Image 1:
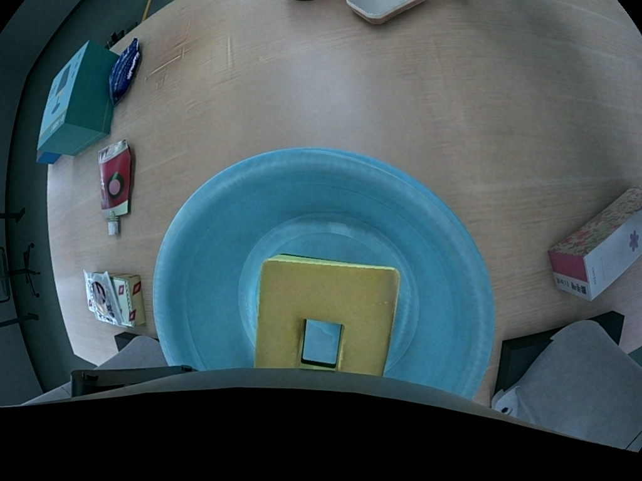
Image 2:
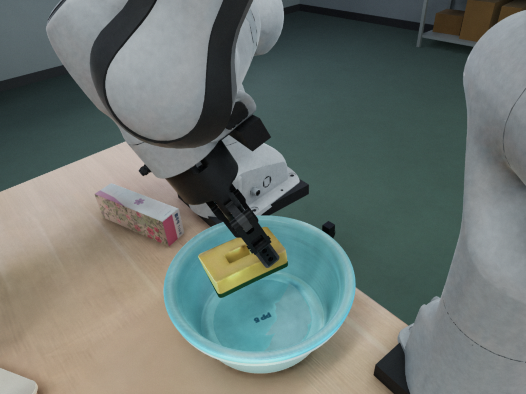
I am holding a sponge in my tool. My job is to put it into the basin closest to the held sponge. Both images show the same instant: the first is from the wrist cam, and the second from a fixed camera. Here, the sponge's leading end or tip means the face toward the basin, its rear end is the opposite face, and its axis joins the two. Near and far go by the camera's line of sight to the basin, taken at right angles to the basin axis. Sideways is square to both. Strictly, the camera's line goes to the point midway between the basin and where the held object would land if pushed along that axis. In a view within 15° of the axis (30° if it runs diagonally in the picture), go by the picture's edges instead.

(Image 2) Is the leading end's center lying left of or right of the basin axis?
left
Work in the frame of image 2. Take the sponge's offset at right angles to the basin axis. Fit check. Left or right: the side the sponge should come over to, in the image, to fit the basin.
Right
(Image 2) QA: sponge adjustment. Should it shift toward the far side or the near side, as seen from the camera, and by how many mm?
Near side, 13 mm
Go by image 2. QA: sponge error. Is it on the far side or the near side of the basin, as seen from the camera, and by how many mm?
Far side, 13 mm
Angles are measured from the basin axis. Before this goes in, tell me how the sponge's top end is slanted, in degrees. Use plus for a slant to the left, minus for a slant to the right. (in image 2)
+7°
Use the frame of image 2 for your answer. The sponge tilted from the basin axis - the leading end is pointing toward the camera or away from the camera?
toward
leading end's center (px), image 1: (322, 341)
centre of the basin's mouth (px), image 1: (297, 343)
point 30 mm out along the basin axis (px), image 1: (281, 365)
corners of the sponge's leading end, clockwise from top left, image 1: (276, 252), (389, 266), (362, 412), (264, 398)
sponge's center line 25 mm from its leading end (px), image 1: (318, 359)
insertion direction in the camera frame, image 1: [0.23, -0.06, 0.97]
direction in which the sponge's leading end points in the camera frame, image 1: [0.08, 0.01, 1.00]
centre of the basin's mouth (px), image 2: (259, 279)
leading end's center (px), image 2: (245, 268)
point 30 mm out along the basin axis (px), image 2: (257, 263)
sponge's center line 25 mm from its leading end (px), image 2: (241, 253)
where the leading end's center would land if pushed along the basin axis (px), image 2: (246, 273)
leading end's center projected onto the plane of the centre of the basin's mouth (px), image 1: (325, 334)
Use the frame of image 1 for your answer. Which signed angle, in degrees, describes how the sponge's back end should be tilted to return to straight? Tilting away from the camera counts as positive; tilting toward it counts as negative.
+8°
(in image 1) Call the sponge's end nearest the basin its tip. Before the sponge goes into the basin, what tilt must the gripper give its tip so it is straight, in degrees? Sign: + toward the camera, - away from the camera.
+8°
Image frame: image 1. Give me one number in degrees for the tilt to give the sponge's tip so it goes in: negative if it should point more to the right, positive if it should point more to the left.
-5°
